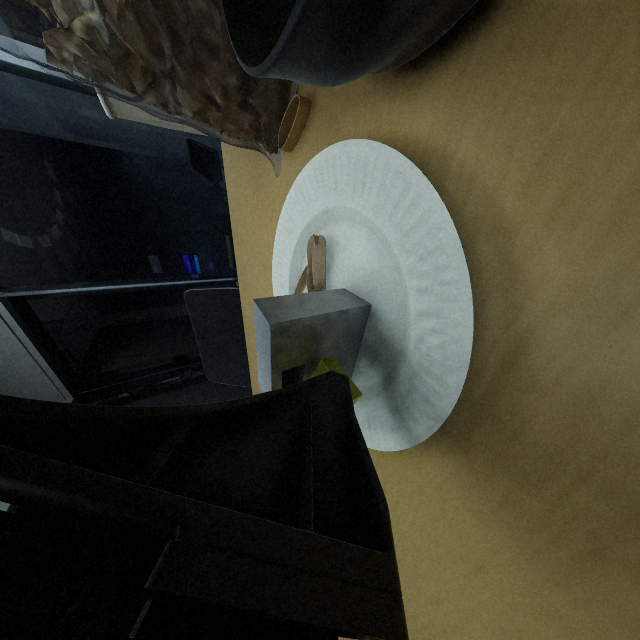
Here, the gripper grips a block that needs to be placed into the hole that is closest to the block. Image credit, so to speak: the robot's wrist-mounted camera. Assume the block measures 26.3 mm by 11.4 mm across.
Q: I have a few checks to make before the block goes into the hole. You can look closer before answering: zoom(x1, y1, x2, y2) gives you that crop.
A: zoom(230, 280, 380, 430)
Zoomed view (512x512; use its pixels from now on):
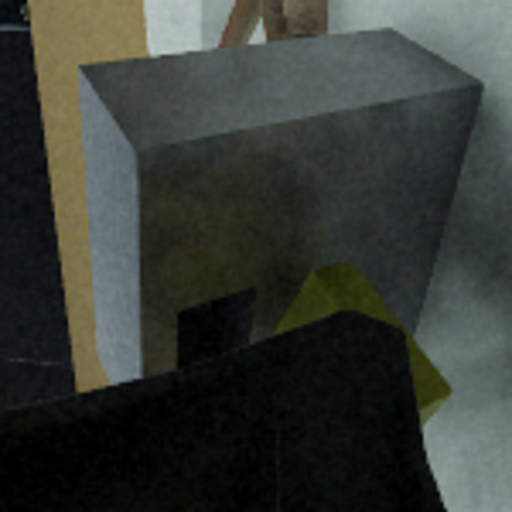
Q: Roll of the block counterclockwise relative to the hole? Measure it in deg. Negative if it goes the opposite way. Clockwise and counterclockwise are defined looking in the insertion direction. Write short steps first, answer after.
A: Across its leading end, its midline runs from (284,311) to (324,300)
Matched to the hole, that would run from (282,315) to (326,296)
So it's rolled about 15° clockwise
Answer: -15
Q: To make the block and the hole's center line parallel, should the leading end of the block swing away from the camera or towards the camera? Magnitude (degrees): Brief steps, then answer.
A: Leading end at (304,305)
10 mm back along its center line: (331,344)
If it were straight, that would be at (331,339)
The difference has a component of 5.7 px away from the camera
At about 2.7 px/mm, that's 5.7 / 2.7 = 2.1 mm
Its rear end leans asin(2.1 / 10) = 12° that way, so its leading end points towards the camera
Answer: Away, 12°
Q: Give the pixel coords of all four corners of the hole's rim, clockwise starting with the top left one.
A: (177,311), (255,285), (245,389), (175,418)
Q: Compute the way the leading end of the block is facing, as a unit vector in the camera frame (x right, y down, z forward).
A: [-0.54, -0.63, 0.56]
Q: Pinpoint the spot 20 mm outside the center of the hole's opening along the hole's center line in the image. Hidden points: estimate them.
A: (259,431)
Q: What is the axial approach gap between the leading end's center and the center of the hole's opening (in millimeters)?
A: 4.9 mm
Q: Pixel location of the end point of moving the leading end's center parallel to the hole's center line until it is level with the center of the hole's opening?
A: (292,290)
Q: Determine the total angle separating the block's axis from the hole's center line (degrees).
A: 12°
